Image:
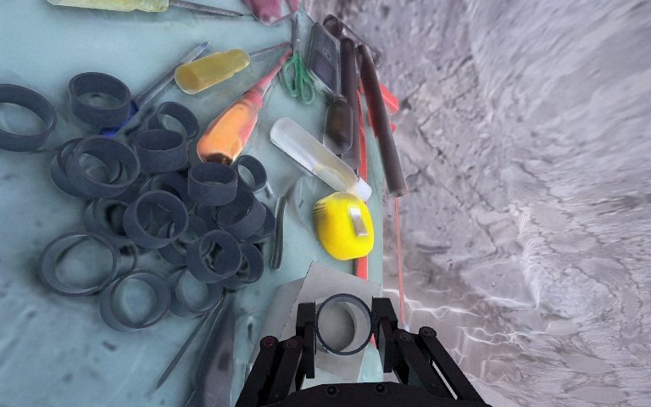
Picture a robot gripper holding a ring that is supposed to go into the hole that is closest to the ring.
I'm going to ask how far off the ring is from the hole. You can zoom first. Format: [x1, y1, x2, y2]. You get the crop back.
[270, 247, 430, 407]
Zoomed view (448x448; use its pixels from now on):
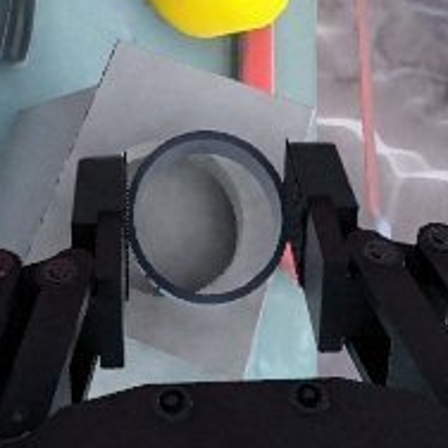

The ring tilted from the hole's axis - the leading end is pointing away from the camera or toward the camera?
away

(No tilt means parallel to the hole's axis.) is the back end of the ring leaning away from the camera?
no

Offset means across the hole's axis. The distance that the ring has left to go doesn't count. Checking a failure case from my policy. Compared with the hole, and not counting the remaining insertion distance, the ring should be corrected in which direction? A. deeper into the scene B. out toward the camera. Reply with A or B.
A

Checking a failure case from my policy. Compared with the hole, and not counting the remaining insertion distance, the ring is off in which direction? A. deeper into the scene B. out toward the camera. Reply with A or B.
B
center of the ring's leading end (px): [204, 223]
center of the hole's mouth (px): [166, 214]
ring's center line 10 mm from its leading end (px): [206, 216]
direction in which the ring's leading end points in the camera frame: [0.01, 0.45, 0.89]
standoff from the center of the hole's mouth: 14.3 mm
